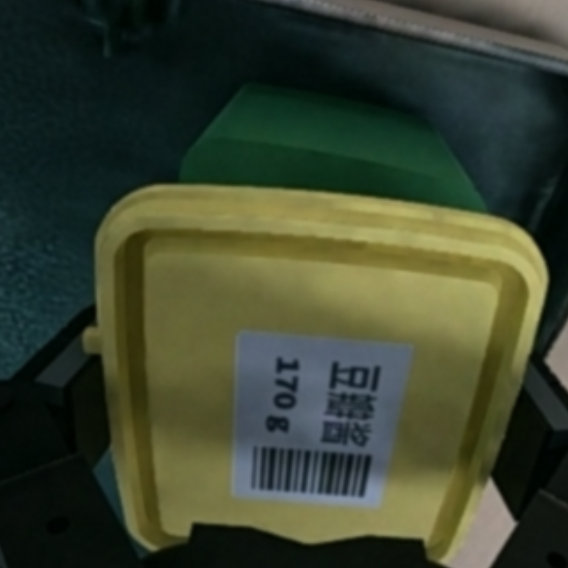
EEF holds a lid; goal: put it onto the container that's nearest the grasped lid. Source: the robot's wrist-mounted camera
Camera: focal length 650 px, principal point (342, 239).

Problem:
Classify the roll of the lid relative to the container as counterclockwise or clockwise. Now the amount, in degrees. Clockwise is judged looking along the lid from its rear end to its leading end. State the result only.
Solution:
Counterclockwise, 8°

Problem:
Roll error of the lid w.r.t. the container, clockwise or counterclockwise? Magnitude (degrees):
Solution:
Counterclockwise, 8°

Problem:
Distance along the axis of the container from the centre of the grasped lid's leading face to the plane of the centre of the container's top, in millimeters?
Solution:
34.7 mm

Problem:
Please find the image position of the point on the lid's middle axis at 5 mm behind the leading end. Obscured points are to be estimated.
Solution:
(300, 420)

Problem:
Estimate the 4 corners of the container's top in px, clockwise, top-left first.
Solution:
(184, 117), (512, 192), (399, 455), (147, 412)

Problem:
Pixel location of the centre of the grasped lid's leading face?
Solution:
(301, 400)

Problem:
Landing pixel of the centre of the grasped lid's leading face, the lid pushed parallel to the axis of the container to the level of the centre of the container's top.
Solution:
(309, 291)

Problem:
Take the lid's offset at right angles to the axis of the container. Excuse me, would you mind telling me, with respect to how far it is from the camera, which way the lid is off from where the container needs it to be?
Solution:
Too near the camera

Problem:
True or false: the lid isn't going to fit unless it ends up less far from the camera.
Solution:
False

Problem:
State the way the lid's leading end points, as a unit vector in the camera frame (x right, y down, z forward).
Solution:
[0.01, -0.52, 0.85]
